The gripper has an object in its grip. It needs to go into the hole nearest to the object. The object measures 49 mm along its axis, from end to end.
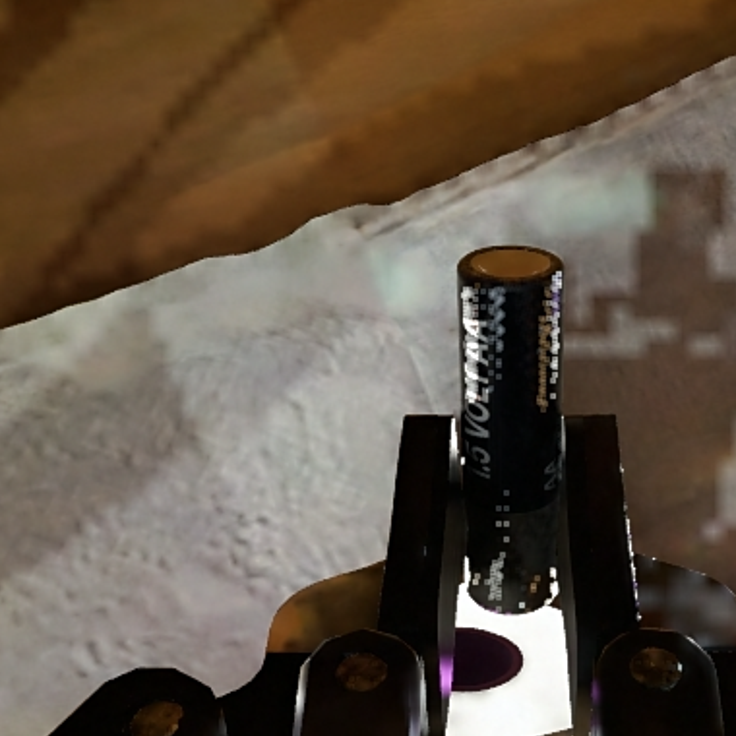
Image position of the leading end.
(512, 593)
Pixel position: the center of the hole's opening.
(461, 657)
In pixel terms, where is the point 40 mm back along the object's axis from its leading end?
(521, 333)
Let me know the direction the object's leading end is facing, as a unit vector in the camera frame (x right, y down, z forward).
[-0.02, 0.87, 0.50]
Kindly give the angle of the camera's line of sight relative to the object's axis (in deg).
53°
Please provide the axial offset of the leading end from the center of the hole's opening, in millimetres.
11.7 mm
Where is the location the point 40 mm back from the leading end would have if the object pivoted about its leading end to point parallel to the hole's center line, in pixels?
(528, 315)
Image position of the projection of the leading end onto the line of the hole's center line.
(464, 585)
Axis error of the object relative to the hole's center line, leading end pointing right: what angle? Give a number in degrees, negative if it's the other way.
1
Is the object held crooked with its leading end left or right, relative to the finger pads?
Left
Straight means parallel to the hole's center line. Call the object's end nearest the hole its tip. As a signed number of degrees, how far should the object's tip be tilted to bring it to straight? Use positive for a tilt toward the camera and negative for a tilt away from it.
+11°
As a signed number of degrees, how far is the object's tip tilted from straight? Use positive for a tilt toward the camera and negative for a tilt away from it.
-11°
